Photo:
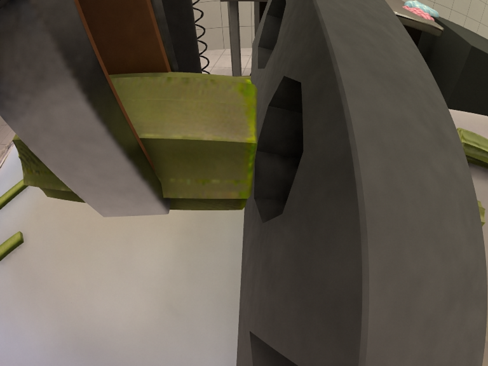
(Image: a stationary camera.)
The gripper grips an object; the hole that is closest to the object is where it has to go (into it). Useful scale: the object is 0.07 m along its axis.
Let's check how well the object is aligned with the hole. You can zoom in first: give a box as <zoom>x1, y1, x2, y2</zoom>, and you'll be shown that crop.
<zoom>130, 0, 410, 280</zoom>
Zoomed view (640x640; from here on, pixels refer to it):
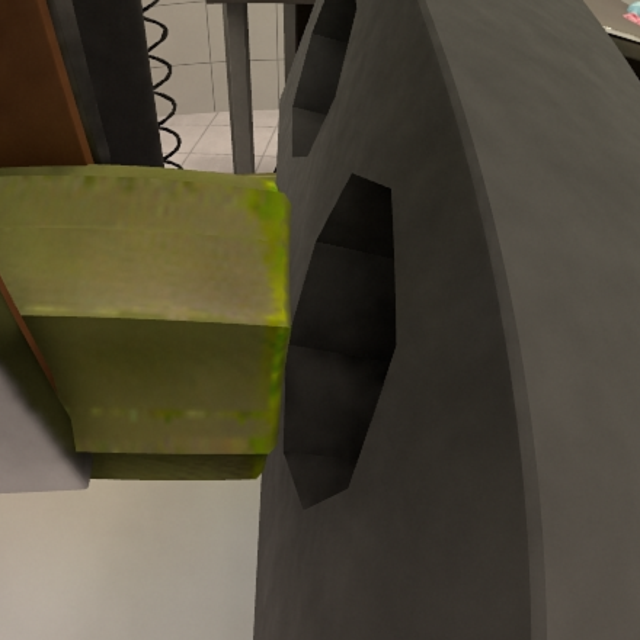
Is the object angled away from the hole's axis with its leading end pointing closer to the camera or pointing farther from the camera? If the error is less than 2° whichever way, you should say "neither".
Closer
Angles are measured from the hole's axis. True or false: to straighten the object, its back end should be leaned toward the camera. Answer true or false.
true
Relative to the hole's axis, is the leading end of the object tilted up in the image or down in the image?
Up
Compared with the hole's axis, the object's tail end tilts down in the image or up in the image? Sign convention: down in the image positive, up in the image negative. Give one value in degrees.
+6
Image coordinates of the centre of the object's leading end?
x=271, y=327
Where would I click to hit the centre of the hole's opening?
x=327, y=337
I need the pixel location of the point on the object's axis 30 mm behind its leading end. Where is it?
x=45, y=317
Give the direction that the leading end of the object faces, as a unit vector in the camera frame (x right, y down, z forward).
[0.99, 0.05, 0.10]
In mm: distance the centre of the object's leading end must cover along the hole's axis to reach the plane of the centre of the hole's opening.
7.7 mm
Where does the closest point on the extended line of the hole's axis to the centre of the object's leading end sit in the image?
x=271, y=327
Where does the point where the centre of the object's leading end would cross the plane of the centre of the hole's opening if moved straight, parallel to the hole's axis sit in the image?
x=327, y=337
